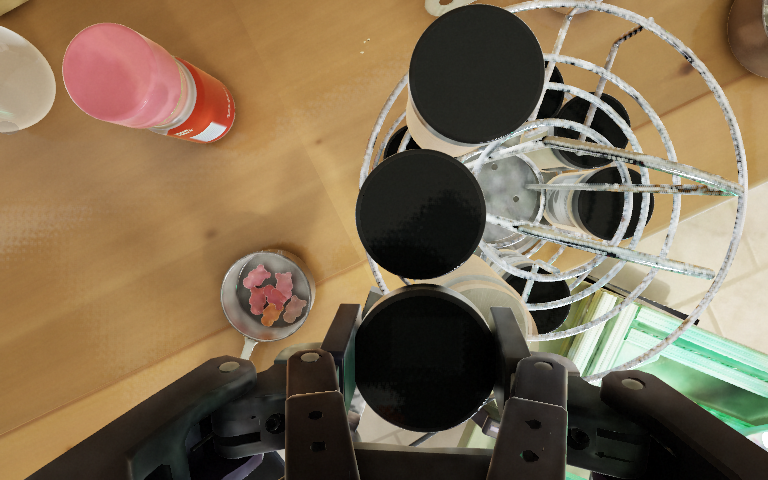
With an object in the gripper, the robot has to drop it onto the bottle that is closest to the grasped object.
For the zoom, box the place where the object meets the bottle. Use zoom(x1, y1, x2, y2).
zoom(170, 100, 550, 480)
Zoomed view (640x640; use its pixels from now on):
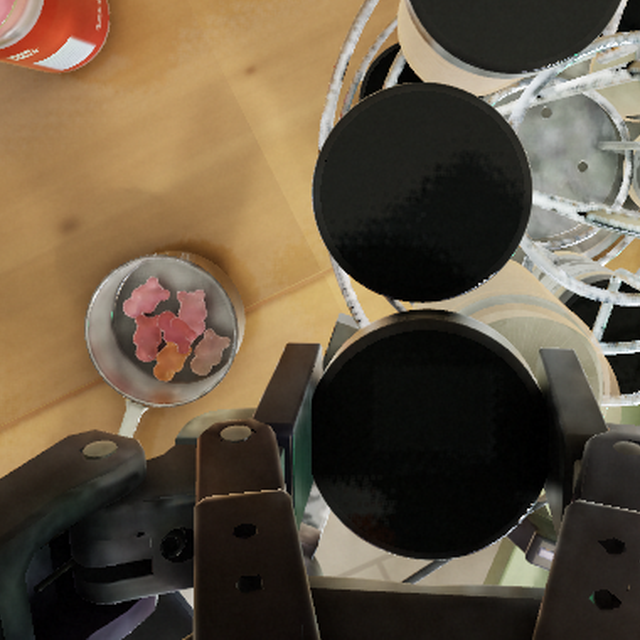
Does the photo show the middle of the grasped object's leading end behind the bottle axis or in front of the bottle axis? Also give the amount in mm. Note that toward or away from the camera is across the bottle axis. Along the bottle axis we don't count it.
7 mm in front
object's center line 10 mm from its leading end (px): [427, 438]
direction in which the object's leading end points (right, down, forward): [0.10, -0.07, 0.99]
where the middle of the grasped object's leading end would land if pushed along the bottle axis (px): [422, 387]
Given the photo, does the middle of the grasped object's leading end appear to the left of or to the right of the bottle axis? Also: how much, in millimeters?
19 mm left
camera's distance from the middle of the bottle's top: 18.8 cm
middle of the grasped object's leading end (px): [428, 422]
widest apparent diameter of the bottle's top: 168 px
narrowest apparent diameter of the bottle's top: 162 px
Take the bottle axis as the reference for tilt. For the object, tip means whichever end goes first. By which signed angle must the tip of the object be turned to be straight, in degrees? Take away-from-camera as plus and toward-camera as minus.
-3°
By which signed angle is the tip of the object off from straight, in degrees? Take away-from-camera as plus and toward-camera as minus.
+3°
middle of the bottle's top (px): [515, 392]
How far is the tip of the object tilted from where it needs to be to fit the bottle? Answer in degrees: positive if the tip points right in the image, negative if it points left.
+3°
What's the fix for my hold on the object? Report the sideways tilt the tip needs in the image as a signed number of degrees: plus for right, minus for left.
-3°
